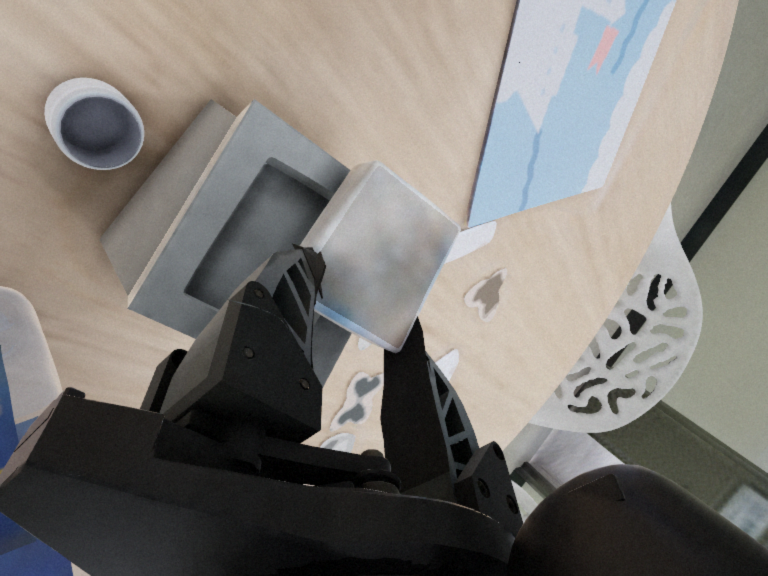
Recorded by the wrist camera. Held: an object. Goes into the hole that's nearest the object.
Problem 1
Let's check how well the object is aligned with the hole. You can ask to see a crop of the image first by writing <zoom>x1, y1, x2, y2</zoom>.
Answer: <zoom>90, 0, 550, 460</zoom>
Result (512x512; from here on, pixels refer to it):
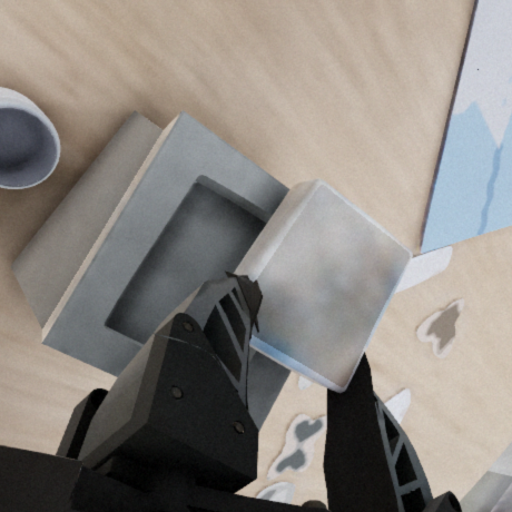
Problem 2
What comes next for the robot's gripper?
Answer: Swing the object's tail end 5 deg nearer to the camera, pivoting on its leading end. Roll it 4 deg anticlockwise, as seen from its tail end. Shift the object 4.5 mm toward the bottom of the picture and 30.8 mm nearer to the camera. Then push it straight in.
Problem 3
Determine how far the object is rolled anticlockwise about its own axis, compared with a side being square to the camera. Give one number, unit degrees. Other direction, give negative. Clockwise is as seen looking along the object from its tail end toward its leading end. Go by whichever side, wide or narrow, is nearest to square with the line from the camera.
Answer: -31
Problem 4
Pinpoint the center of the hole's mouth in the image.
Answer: (217, 282)
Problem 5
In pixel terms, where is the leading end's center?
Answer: (300, 282)
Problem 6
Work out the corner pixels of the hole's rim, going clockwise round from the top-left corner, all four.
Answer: (198, 164), (314, 245), (234, 392), (101, 327)
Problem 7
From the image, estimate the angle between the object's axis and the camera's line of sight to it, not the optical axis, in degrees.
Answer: 30 deg
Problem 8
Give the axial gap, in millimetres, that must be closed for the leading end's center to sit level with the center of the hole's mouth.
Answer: 5.3 mm
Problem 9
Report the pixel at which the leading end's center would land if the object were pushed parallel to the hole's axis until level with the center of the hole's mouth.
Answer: (294, 281)
